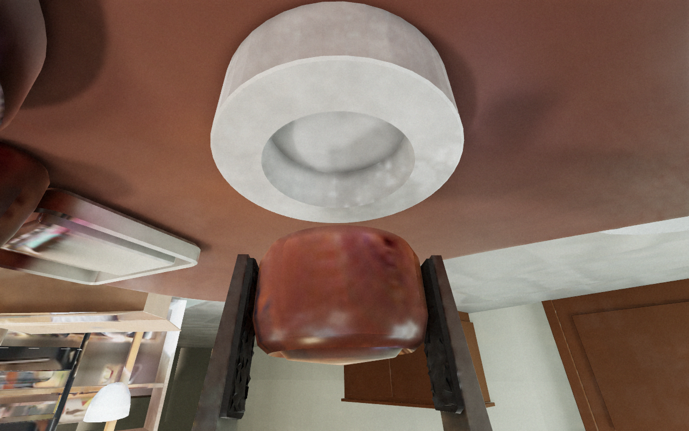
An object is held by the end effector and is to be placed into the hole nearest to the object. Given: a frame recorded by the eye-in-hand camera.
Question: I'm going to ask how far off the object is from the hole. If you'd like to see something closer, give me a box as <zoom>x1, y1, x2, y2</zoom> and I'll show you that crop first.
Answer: <zoom>180, 30, 580, 430</zoom>
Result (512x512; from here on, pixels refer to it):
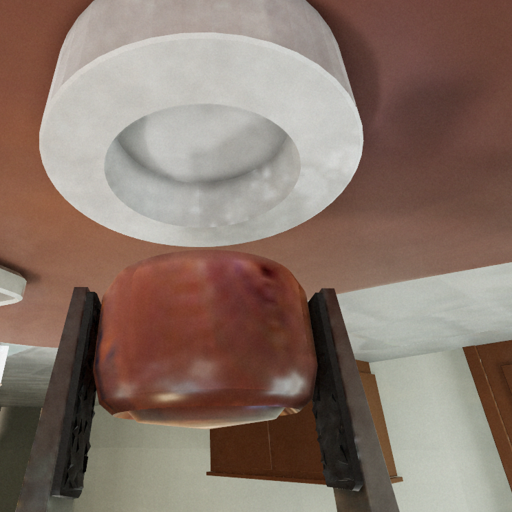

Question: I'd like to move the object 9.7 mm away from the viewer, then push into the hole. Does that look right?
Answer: No. That move goes the wrong way. Shift the object 9.7 mm toward the viewer. Then slide it straight in.

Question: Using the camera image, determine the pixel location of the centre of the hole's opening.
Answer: (203, 179)

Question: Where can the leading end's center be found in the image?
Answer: (204, 291)

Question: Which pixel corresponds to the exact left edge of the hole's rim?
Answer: (106, 181)

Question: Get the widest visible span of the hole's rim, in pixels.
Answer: 196

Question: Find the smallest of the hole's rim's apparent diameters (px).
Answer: 123

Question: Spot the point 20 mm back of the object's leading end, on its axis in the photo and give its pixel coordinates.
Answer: (205, 350)

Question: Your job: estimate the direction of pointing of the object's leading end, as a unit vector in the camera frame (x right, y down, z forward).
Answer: [-0.02, -0.87, 0.50]

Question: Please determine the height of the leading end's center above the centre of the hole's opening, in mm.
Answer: 40.9

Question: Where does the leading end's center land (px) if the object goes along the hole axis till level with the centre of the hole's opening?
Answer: (203, 194)

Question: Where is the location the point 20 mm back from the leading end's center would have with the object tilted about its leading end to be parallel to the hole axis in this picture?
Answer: (205, 350)
